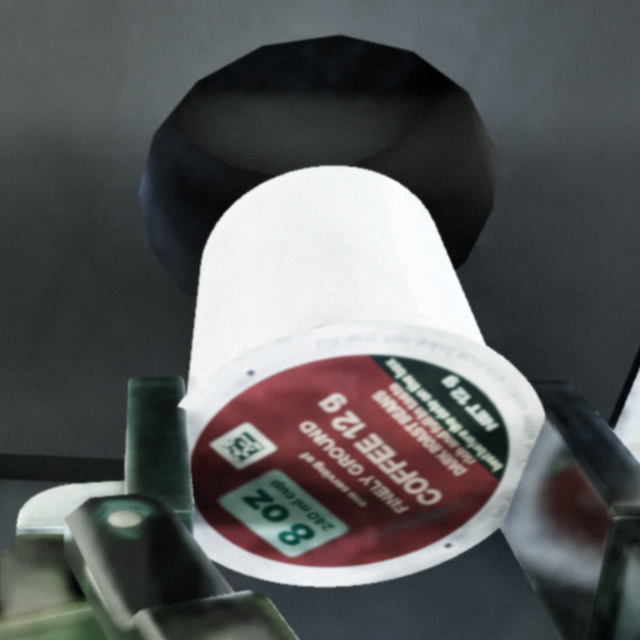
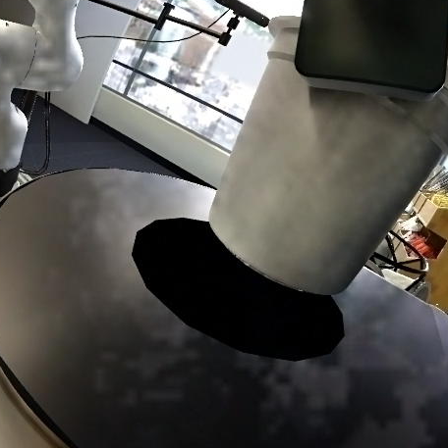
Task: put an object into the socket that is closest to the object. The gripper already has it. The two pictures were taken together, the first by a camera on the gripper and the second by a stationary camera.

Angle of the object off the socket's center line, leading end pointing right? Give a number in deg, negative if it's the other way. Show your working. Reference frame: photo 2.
Leading end at (276, 252)
30 mm back along its center line: (339, 137)
If it were straight, that would be at (339, 137)
The difference has a component of 0.7 px right
At about 4.64 px/mm, that's 0.7 / 4.64 = 0.2 mm
Its back end leans asin(0.2 / 30) = 0° that way
So: 0
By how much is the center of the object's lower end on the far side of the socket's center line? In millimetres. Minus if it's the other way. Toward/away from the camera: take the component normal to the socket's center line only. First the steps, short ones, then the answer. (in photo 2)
Photo 2: leading end at (276, 252), socket at (243, 277)
Photo 1: leading end at (317, 257), socket at (315, 197)
Let g be the gap along the axis, d the offset away from photo 2's camera, and s the offset to the right in photo 2
s ≈ 4.2 mm
In photo 2 it looks 8.5 mm out along the axis: 0.89 g + 0.45 d - 0.01 s = 8.5
In photo 1 it looks -0.6 mm across the axis (right is positive): 1.0 d - 0.04 s = -0.6
Solving: g = 9.8 mm, d = -0.4 mm
So: -0.4
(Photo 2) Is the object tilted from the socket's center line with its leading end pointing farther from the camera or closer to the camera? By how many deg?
Closer, 1 degree
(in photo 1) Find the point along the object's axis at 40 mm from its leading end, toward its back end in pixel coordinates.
(343, 443)
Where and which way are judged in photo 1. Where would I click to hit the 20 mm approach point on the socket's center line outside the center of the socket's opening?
(323, 277)
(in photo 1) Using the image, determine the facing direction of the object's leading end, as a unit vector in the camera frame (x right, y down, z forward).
[0.02, -0.72, 0.69]
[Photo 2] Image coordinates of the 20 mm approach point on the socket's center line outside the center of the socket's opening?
(280, 206)
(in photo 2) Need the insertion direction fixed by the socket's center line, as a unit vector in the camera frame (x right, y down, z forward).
[-0.47, 0.84, 0.29]
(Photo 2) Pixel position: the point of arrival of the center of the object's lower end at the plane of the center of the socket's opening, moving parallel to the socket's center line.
(258, 285)
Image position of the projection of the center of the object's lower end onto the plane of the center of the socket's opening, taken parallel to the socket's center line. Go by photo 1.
(313, 219)
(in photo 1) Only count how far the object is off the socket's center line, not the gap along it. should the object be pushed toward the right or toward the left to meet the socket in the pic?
toward the right
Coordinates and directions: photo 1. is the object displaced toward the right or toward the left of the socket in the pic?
toward the left
